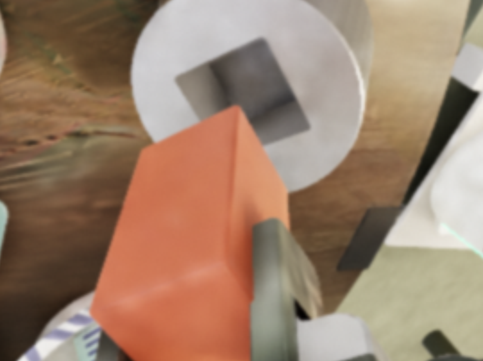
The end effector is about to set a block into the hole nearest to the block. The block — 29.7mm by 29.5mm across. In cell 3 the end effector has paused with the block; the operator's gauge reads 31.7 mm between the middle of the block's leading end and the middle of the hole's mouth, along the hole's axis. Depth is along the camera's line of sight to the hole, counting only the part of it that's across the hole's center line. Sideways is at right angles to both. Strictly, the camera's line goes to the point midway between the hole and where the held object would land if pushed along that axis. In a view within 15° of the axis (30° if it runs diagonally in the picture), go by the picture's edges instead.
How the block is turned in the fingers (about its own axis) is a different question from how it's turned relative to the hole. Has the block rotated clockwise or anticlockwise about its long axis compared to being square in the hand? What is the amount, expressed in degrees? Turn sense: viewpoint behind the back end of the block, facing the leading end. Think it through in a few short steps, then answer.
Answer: Across its leading end, its midline runs from (169, 189) to (264, 148)
Square in the fingers, that would run from (168, 189) to (265, 148)
So it's rolled about 0°
=> 0 degrees
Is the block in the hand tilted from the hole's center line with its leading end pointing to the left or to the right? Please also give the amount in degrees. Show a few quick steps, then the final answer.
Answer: Leading end at (215, 169)
50 mm back along its center line: (197, 304)
If it were straight, that would be at (151, 309)
The difference has a component of 39.2 px to the right
At about 4.9 px/mm, that's 39.2 / 4.9 = 8.0 mm
Its back end leans asin(8.0 / 50) = 9° that way, so its leading end points to the left
=> Left, 9 degrees
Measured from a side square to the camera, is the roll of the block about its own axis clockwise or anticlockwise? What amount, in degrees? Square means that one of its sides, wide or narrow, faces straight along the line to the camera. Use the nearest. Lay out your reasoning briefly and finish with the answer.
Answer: Across its leading end, its midline runs from (169, 189) to (264, 148)
Square to the camera, that would run from (160, 162) to (269, 176)
So it's rolled about 35° anticlockwise
=> Anticlockwise, 35 degrees
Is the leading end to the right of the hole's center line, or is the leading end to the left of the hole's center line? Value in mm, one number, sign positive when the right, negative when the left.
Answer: +1.0
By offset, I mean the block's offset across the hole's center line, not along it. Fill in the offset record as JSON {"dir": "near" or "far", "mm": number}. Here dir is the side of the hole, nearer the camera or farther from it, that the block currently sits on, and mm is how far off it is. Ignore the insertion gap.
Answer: {"dir": "far", "mm": 2.2}
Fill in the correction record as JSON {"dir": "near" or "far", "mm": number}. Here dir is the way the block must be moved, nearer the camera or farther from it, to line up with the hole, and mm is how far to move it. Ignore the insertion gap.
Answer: {"dir": "near", "mm": 2.2}
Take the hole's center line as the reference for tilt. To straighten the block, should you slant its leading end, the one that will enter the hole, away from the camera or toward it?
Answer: toward
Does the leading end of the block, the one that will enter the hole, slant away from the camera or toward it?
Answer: away
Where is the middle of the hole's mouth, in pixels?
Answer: (242, 103)
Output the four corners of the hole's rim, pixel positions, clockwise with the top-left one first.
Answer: (172, 77), (263, 35), (312, 129), (224, 159)
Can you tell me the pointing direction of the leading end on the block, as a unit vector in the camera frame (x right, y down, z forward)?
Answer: [0.07, -0.62, 0.78]
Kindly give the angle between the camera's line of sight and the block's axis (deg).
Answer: 33 degrees
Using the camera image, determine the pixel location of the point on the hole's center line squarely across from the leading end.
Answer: (214, 162)
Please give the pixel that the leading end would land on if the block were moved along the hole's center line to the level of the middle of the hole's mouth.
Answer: (242, 110)
